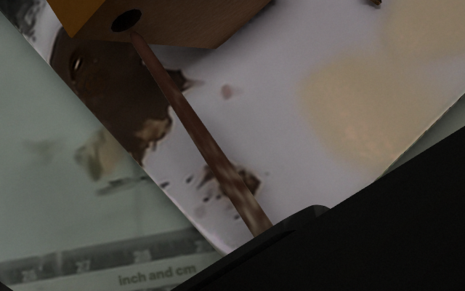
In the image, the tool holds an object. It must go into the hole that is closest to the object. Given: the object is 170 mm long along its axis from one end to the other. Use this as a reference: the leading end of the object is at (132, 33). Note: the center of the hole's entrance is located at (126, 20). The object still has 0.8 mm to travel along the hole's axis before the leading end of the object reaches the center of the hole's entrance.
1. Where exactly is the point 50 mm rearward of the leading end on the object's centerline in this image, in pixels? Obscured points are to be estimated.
(241, 197)
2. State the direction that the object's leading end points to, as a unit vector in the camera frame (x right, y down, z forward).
[-0.55, -0.83, 0.07]
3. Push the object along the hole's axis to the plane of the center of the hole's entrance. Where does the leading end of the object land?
(131, 30)
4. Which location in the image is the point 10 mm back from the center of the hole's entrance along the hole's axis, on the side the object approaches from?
(148, 53)
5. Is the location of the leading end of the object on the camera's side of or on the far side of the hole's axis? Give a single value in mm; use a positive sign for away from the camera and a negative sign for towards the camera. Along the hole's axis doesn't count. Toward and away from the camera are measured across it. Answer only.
5.9
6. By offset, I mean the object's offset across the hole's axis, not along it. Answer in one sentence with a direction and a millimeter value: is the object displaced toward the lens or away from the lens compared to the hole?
It is displaced 5.9 mm away from the lens.
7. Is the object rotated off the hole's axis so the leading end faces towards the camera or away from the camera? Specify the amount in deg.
Towards, 4°
